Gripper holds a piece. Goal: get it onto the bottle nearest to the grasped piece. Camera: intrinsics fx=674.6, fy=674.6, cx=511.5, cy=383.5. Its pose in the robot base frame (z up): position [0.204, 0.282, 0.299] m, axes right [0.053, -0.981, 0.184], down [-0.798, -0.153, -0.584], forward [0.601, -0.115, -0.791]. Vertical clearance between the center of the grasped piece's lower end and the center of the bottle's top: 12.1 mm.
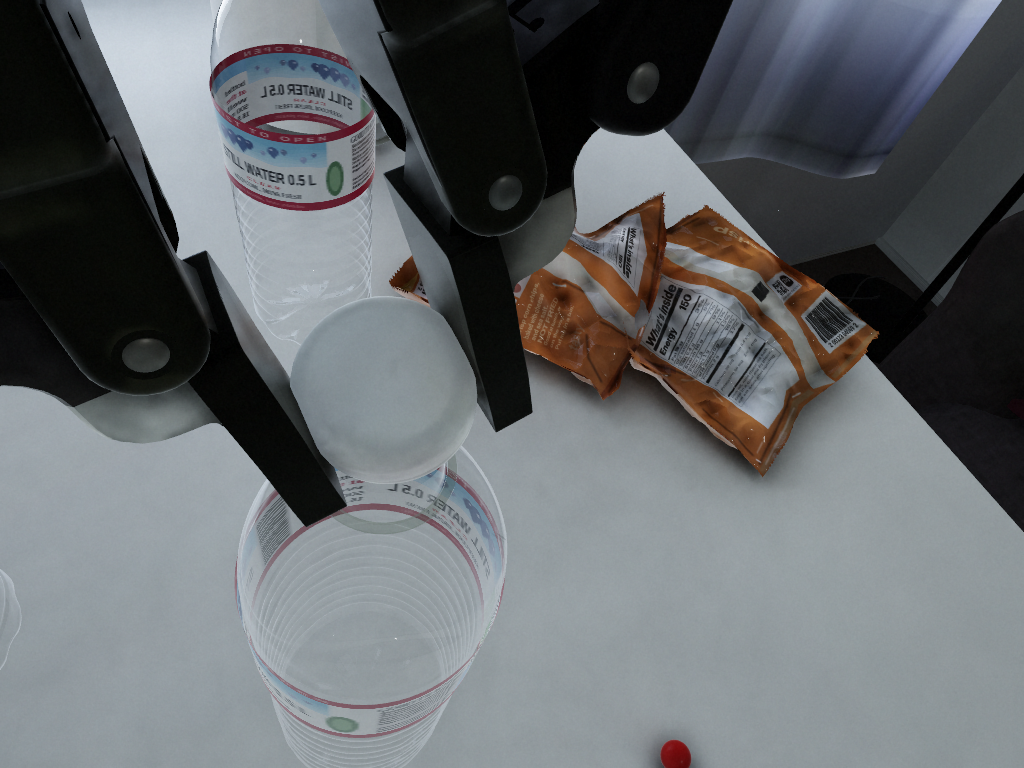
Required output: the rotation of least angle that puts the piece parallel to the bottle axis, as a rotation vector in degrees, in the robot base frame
[5, 21, 0]
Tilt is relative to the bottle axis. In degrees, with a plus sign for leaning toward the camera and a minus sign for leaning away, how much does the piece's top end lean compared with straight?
+20°
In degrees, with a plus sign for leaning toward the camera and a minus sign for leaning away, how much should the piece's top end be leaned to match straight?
-20°
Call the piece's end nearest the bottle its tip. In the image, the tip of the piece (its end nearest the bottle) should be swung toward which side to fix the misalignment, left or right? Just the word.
left
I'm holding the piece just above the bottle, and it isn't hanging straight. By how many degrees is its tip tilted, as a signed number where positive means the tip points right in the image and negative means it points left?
7°
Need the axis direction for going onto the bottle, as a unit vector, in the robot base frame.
[0.00, 0.00, -1.00]
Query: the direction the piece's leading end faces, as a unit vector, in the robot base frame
[0.35, -0.09, -0.93]
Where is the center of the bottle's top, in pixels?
(386,436)
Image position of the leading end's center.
(390,398)
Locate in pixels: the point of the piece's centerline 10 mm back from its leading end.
(383,380)
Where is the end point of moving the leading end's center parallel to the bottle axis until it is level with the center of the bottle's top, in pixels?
(387,436)
